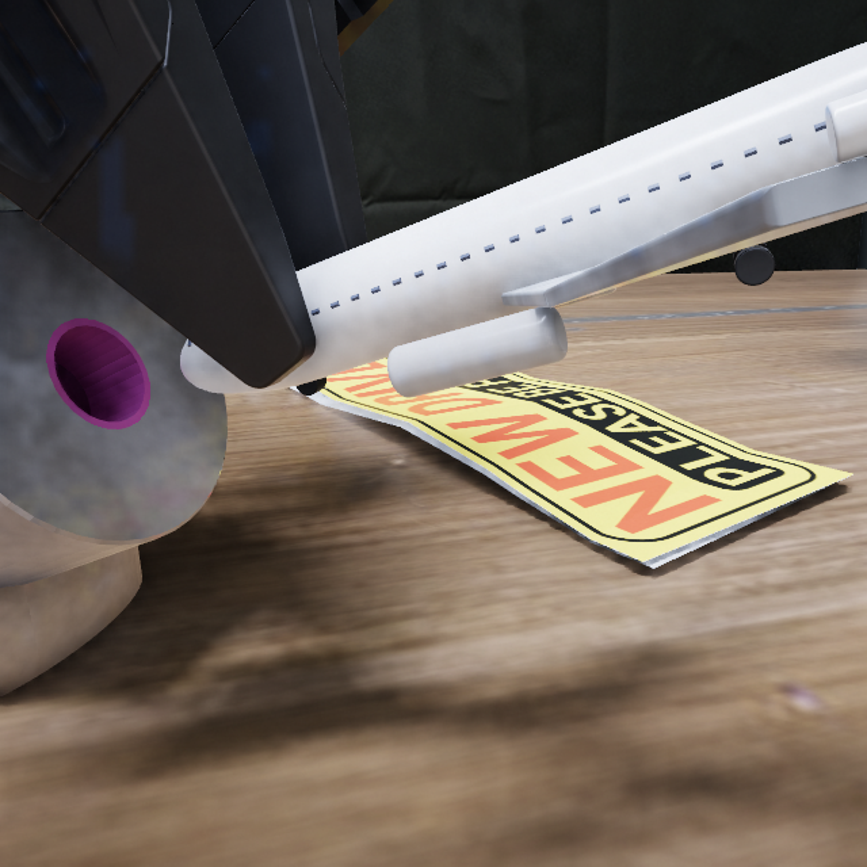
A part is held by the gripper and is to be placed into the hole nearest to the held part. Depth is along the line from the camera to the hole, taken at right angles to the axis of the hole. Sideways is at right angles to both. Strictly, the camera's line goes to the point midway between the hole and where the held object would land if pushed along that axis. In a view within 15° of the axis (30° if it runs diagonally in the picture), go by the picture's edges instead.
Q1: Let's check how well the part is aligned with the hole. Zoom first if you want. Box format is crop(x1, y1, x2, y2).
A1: crop(0, 120, 500, 620)
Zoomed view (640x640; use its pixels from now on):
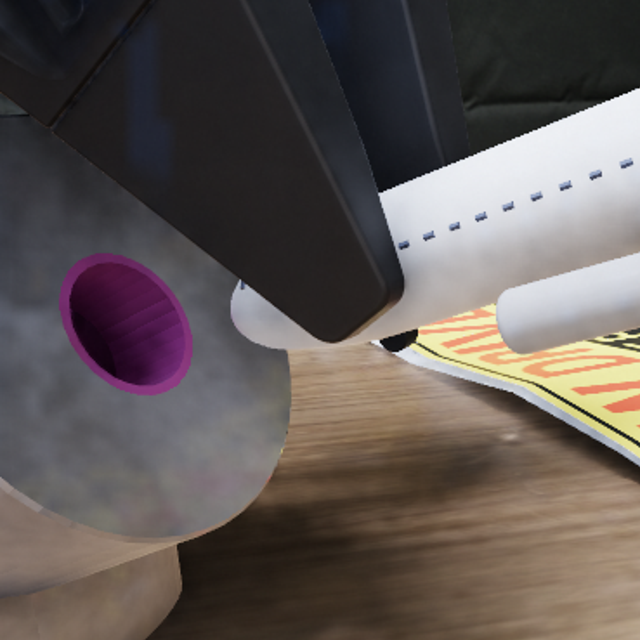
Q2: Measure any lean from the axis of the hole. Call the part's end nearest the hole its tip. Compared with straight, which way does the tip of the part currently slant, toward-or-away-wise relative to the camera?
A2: Away from the camera
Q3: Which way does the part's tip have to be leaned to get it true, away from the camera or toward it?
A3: Toward
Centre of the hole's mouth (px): (130, 324)
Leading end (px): (240, 318)
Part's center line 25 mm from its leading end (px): (400, 263)
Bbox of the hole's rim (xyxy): [69, 262, 185, 385]
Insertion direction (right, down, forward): [-0.86, 0.31, 0.41]
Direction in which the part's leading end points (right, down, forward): [-0.88, 0.21, 0.43]
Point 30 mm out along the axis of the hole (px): (294, 239)
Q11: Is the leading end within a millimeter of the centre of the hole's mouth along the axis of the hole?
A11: No
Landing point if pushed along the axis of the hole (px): (141, 366)
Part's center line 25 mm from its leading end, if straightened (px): (395, 243)
